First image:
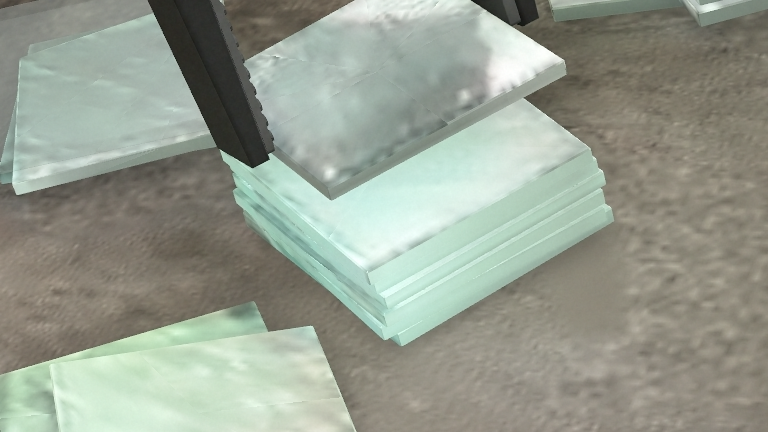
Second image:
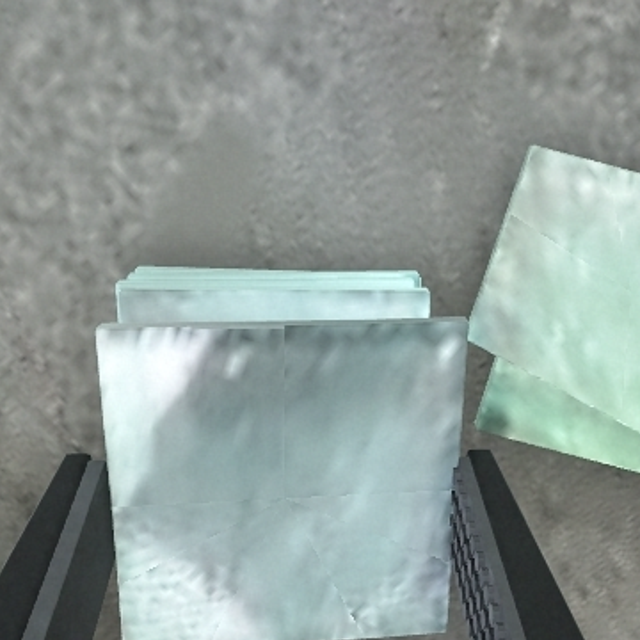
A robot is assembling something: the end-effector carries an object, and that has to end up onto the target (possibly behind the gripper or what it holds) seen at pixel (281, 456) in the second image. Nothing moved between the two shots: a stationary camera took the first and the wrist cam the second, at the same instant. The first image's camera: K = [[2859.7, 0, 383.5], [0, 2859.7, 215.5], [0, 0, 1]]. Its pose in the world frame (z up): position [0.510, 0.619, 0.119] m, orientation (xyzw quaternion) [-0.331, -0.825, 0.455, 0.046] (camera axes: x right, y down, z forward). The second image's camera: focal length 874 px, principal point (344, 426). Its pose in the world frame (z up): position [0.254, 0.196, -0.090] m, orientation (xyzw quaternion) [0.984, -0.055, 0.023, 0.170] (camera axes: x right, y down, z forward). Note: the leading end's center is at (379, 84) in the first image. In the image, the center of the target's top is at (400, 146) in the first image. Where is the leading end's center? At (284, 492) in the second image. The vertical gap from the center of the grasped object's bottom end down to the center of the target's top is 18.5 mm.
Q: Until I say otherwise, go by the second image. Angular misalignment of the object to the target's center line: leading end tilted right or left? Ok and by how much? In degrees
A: 1 deg right

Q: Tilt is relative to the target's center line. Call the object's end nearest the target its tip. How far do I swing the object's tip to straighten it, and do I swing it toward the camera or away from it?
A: 3°, away from the camera

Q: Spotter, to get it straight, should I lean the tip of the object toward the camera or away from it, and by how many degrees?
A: Away from the camera, 3°

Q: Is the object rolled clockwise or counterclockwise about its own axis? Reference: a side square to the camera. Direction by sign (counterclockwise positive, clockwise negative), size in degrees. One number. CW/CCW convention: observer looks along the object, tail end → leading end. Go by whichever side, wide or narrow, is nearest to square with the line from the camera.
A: 3

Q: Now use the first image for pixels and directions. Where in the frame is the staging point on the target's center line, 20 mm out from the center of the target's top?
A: (380, 77)

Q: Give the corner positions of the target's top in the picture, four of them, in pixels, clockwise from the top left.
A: (218, 146), (434, 31), (591, 145), (361, 273)

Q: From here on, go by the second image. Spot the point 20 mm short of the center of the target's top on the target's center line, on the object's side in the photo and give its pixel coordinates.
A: (280, 495)

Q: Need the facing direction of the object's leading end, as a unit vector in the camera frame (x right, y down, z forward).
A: [-0.04, -0.38, 0.92]

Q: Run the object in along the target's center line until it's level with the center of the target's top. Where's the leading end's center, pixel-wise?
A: (284, 457)

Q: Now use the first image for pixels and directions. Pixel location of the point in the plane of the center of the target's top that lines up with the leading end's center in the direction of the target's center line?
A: (397, 147)

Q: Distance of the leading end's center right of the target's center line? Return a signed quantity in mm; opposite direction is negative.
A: -1

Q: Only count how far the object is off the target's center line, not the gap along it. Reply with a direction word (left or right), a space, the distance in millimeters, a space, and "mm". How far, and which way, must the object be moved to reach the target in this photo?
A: right 1 mm
